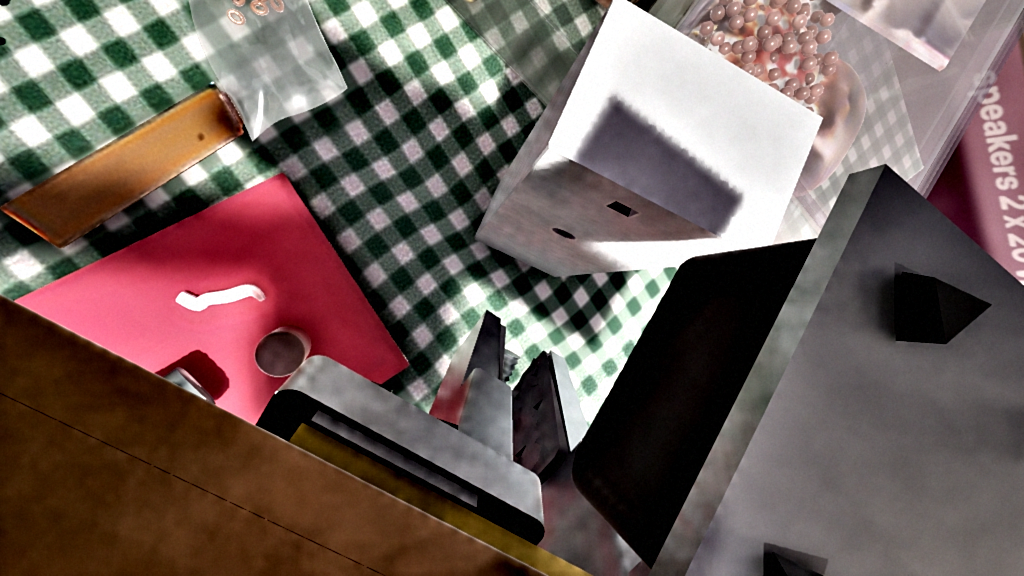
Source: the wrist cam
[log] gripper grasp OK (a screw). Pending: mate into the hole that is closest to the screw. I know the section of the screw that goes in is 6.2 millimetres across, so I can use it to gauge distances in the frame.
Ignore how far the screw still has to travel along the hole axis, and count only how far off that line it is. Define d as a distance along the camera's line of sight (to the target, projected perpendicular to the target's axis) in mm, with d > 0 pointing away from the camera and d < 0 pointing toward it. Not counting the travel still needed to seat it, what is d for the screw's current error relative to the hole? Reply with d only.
-2
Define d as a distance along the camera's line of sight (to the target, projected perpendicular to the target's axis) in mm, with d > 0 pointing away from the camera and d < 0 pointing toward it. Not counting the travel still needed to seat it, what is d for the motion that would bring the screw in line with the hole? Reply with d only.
2
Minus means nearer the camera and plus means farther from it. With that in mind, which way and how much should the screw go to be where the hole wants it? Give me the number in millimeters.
+2 mm
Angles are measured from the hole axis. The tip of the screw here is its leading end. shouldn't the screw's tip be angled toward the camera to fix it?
no
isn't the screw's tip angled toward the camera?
yes
